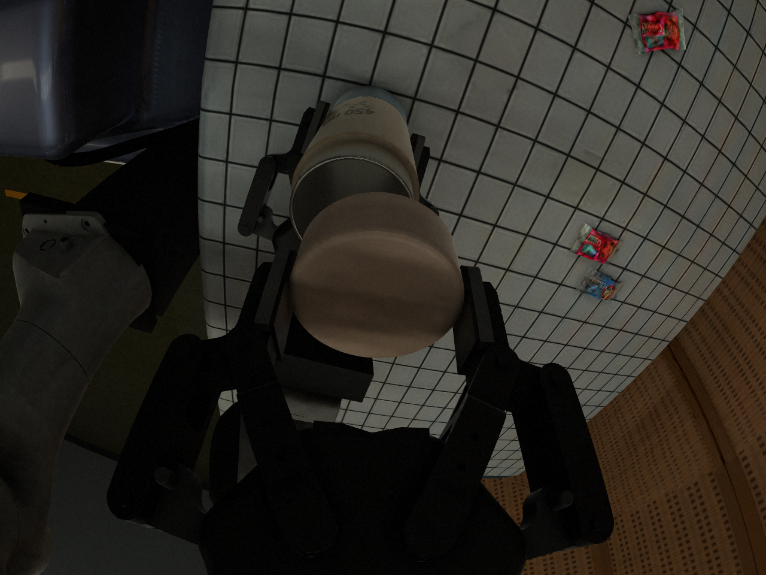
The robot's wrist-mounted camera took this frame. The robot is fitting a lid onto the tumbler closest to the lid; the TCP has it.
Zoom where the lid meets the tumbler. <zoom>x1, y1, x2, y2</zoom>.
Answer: <zoom>210, 70, 510, 370</zoom>
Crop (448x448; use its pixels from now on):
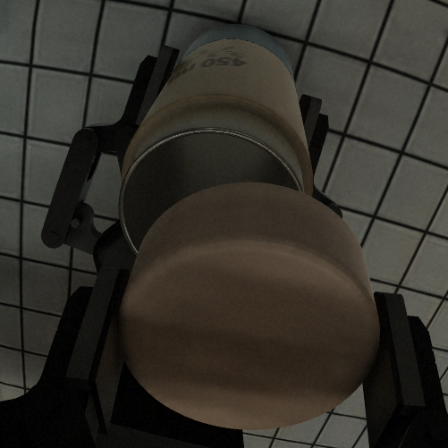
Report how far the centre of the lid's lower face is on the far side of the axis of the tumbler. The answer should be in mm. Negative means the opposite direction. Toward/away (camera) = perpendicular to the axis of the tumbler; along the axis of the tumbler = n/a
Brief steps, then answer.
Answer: Leading end at [250, 285], tumbler at [211, 217]
Gap along the axis ≈ 21.6 mm
Pushed straight on, it lands at [252, 244]
Its miss has a component of 23.1 px away from the camera
Scale that way ≈ 2.86 px/mm
Offset = 23.1 / 2.86 = 8.1 mm
=> +8.1
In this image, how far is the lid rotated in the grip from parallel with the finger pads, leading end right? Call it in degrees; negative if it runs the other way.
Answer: 0
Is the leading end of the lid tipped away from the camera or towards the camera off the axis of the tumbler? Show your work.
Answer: If it were straight, the lid would be seen about 36° from end-on
It's seen about 38° from end-on
Its rear end leans 38 - 36 = 2° away from the camera, so its leading end points towards the camera
=> Towards
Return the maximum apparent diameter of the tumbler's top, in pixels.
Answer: 190 px
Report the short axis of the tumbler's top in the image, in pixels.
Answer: 165 px
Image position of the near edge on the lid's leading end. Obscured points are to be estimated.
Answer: [264, 181]
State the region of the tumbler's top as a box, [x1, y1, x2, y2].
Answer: [117, 126, 306, 293]
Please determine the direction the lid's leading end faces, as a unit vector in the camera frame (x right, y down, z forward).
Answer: [0.02, -0.66, 0.75]
